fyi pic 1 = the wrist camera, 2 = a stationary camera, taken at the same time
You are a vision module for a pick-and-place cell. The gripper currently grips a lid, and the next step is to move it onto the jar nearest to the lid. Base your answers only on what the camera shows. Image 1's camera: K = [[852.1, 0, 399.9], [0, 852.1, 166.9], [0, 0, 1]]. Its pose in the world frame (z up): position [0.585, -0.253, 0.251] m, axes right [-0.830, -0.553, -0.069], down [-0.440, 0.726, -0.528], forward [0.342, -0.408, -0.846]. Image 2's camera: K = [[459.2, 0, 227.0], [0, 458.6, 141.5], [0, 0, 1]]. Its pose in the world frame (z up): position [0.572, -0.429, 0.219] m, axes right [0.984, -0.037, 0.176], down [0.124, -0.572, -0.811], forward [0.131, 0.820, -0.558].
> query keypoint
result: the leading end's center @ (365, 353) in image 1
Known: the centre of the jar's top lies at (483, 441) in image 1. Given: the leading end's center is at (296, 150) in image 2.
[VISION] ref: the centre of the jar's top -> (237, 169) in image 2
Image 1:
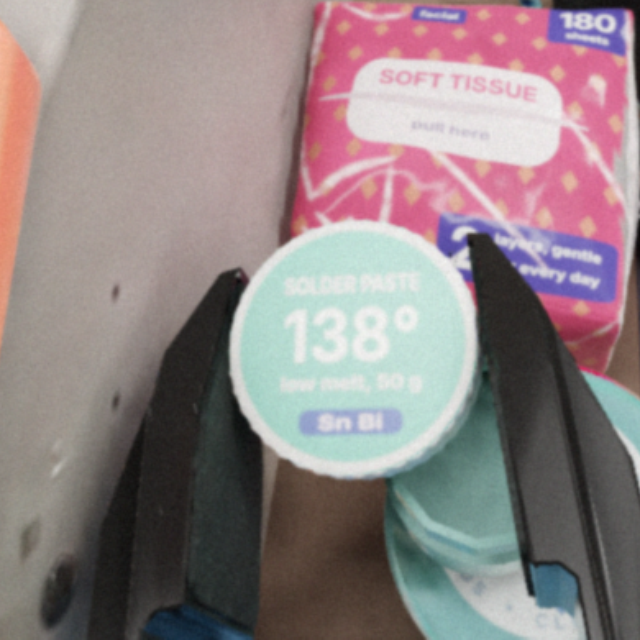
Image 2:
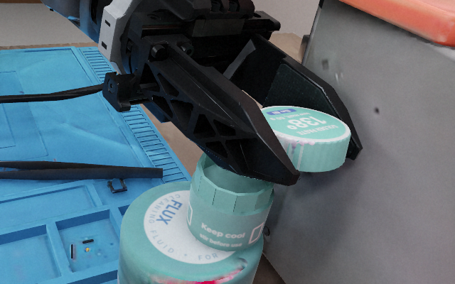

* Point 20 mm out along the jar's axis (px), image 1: (485, 405)
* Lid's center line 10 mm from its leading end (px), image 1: (353, 343)
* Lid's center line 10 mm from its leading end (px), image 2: (300, 126)
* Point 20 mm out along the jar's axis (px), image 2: (247, 127)
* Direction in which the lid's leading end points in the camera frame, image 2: [-0.11, 0.91, 0.39]
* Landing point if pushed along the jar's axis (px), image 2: (288, 173)
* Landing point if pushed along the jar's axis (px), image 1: (372, 377)

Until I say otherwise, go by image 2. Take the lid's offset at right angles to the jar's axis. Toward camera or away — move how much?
6.6 mm toward the camera.

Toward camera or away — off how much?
6.6 mm away from the camera.

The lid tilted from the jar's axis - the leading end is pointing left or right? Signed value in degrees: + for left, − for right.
-6

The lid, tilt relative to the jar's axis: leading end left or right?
Right

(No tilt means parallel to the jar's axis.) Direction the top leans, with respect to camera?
Away from the camera.
